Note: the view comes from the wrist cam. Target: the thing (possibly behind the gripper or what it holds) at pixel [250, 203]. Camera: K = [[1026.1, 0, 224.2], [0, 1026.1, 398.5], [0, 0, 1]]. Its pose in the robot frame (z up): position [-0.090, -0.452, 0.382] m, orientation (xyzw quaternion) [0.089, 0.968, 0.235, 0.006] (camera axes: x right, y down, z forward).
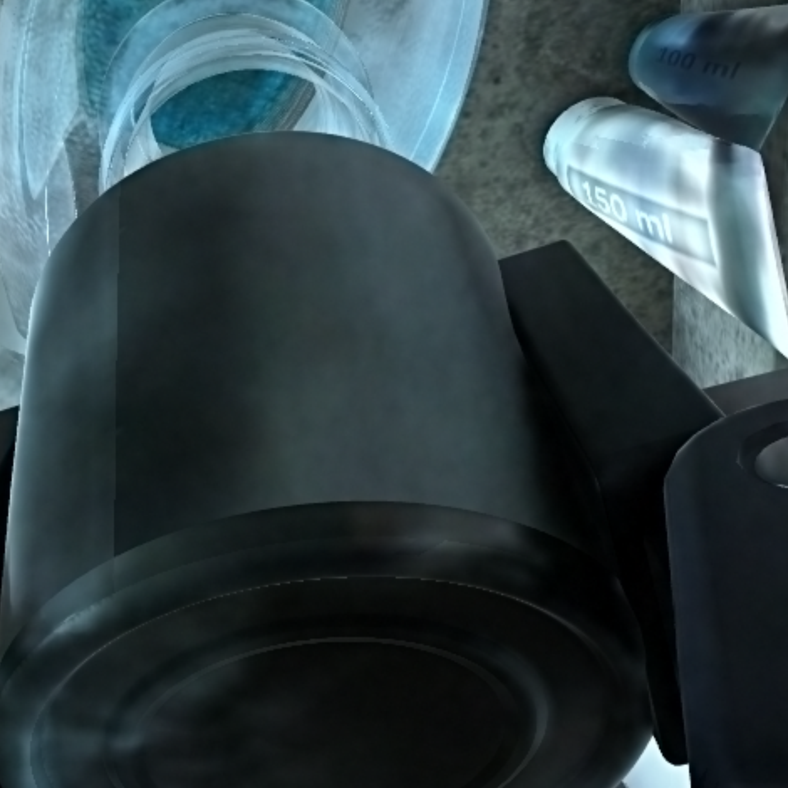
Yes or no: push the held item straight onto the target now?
No. Swing the held item's rear end 13.7° closer to the camera, pivoting on its leading end. Move the held item 3.3 mm closer to the camera. Then slide it straight on.
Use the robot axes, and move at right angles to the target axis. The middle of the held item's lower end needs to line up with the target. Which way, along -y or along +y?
-y
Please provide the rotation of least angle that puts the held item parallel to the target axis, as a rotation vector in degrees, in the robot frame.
[14, -1, 0]
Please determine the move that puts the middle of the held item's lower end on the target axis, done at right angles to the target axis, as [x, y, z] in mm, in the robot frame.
[-0.7, -3.3, 0.0]
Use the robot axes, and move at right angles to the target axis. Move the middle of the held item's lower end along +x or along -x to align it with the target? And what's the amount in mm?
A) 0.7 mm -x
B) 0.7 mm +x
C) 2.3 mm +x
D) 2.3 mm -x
A
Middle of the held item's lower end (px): (267, 342)
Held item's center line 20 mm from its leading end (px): (288, 501)
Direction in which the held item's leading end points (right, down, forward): [-0.05, -0.65, 0.76]
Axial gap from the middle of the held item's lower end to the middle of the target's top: 32.7 mm
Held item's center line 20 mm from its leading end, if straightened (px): (285, 451)
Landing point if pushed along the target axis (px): (249, 231)
